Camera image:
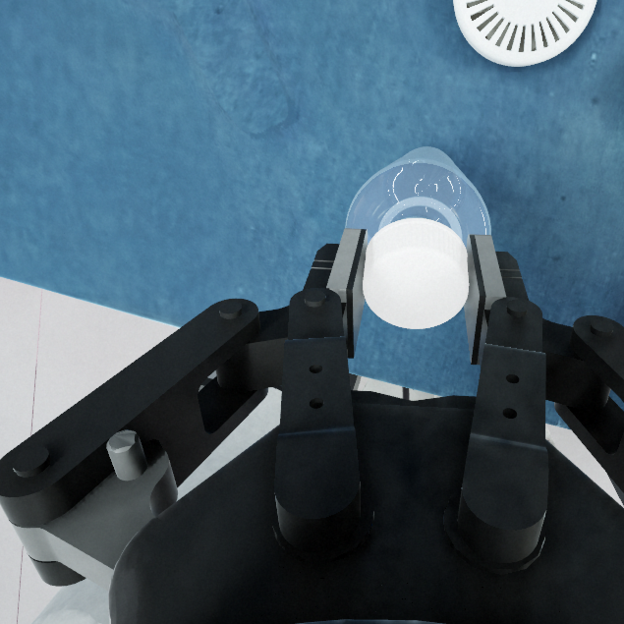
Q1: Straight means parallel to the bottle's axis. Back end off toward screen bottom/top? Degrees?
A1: Toward screen bottom, 24°
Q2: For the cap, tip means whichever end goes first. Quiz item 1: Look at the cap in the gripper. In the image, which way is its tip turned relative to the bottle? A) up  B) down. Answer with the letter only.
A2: A
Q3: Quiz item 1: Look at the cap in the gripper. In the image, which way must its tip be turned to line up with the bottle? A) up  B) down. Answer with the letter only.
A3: B
